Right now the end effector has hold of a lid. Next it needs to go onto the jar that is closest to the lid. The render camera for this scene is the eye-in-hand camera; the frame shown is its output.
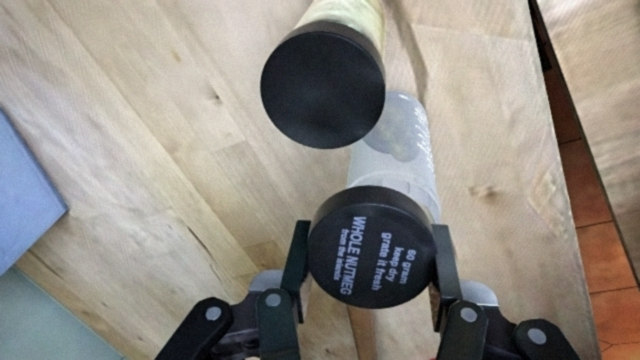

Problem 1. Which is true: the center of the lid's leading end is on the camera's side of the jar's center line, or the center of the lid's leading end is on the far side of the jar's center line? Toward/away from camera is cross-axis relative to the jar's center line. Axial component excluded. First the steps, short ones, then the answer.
Leading end at (370, 239), jar at (389, 228)
Gap along the axis ≈ 18.8 mm
Pushed straight on, it lands at (372, 209)
Its miss has a component of 17.2 px towards the camera
Scale that way ≈ 1.67 px/mm
Offset = 17.2 / 1.67 = 10.3 mm
=> camera's side
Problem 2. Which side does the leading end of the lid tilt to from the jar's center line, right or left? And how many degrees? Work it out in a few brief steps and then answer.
Leading end at (370, 239)
10 mm back along its center line: (370, 254)
If it were straight, that would be at (368, 257)
The difference has a component of 1.4 px right
At about 2.6 px/mm, that's 1.4 / 2.6 = 0.5 mm
Its back end leans asin(0.5 / 10) = 3° that way, so its leading end points left
=> left, 3°
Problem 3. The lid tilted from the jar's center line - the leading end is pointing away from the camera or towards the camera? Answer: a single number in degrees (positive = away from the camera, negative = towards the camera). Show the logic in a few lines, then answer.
Leading end at (370, 239)
10 mm back along its center line: (370, 254)
If it were straight, that would be at (368, 257)
The difference has a component of 2.9 px towards the camera
At about 1.8 px/mm, that's 2.9 / 1.8 = 1.6 mm
Its back end leans asin(1.6 / 10) = 9° that way, so its leading end points away from the camera
=> 9
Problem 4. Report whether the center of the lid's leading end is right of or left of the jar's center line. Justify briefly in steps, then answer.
Leading end at (370, 239), jar at (389, 228)
Gap along the axis ≈ 18.8 mm
Pushed straight on, it lands at (372, 209)
Its miss has a component of 17.6 px left
Scale that way ≈ 2.24 px/mm
Offset = 17.6 / 2.24 = 7.9 mm
=> left
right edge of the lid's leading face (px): (433, 242)
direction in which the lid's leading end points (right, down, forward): [0.11, -0.45, 0.89]
